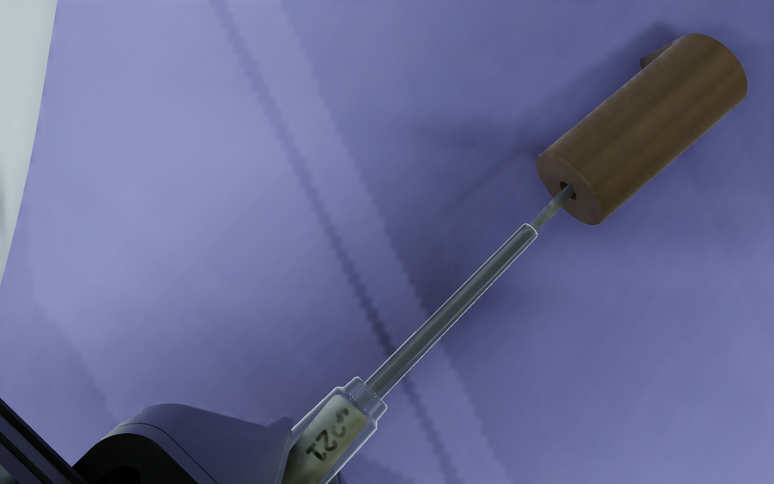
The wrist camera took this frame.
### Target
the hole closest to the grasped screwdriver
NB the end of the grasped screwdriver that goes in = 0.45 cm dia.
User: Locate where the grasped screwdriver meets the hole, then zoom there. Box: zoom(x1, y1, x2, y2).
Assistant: zoom(440, 130, 640, 330)
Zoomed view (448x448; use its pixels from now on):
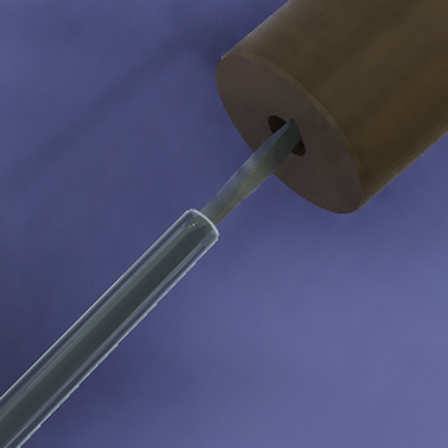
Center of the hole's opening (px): (286, 135)
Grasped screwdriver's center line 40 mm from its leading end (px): (32, 398)
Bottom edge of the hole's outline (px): (303, 155)
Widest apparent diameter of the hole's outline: 52 px
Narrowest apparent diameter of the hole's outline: 20 px
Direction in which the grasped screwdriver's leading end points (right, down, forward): [0.71, -0.69, 0.16]
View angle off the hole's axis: 68°
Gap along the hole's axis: 3.1 mm
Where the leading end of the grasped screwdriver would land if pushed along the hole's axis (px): (318, 110)
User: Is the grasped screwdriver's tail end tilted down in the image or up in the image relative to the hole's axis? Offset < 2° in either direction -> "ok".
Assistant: Down
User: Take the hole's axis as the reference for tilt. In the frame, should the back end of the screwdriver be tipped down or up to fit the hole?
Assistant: up
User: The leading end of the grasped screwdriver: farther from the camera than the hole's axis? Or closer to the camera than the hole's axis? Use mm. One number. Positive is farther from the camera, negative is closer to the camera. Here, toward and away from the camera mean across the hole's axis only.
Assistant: -11.2
